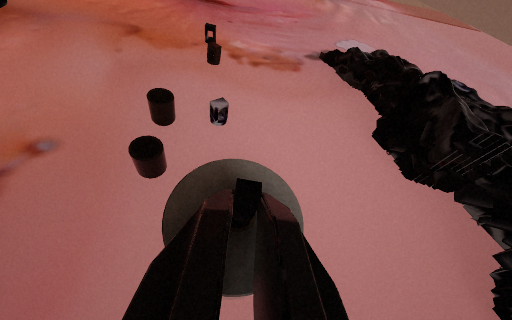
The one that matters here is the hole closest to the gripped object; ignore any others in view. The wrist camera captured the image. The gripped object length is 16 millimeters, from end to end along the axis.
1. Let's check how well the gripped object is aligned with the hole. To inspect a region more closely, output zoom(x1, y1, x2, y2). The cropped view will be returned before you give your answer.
zoom(190, 170, 290, 270)
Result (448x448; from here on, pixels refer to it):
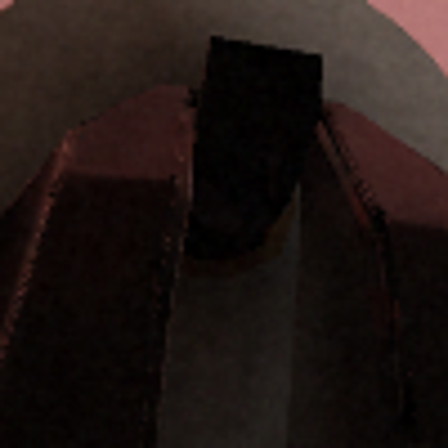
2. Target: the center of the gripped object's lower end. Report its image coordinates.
[233, 183]
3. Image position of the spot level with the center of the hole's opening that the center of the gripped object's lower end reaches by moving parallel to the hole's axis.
[229, 197]
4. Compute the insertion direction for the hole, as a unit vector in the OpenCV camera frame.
[-0.18, 0.60, 0.78]
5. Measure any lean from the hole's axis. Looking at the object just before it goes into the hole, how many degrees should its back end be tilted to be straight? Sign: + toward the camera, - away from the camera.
+11°
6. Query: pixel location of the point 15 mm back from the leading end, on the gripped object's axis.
[262, 83]
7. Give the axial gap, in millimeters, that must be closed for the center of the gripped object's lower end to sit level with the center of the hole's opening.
3.3 mm
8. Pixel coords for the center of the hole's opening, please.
[212, 192]
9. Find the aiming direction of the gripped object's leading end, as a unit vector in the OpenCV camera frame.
[-0.21, 0.74, 0.64]
